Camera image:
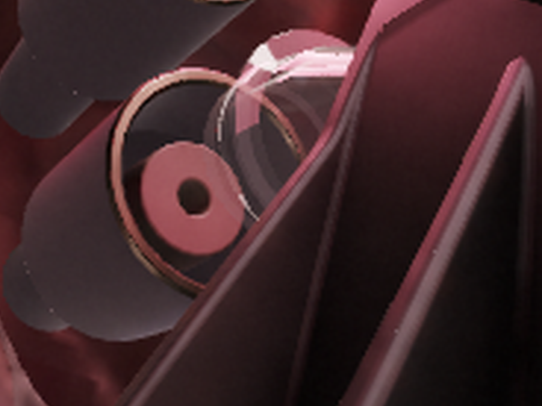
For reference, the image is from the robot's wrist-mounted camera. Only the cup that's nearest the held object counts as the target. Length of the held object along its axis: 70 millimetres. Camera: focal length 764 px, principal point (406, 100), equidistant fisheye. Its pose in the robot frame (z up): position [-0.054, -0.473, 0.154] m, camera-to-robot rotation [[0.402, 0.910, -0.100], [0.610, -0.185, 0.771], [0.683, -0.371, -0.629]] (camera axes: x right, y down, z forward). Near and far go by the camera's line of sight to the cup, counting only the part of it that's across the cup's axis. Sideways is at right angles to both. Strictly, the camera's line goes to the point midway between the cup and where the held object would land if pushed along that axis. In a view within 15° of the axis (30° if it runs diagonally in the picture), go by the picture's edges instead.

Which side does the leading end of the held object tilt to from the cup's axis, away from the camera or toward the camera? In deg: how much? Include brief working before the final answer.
If it were straight, the held object would be seen about 40° from end-on
It's seen about 39° from end-on
Its tail end leans 40 - 39 = 1° toward the camera, so its leading end points away from the camera
=> away, 1 deg
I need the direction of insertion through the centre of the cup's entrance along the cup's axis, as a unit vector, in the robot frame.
[0.00, 0.00, -1.00]
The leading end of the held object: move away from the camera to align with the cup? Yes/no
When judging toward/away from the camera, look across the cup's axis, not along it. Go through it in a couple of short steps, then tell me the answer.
Leading end at (273, 158), cup at (222, 181)
Gap along the axis ≈ 7.7 mm
Pushed straight in, it lands at (247, 173)
Its miss has a component of 25.7 px away from the camera
Scale that way ≈ 5.01 px/mm
Offset = 25.7 / 5.01 = 5.1 mm
=> no
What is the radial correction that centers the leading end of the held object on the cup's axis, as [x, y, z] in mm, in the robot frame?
[-0.1, -5.2, 0.0]
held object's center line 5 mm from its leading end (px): (293, 150)
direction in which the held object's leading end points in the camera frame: [-0.70, 0.30, 0.65]
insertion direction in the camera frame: [-0.68, 0.37, 0.63]
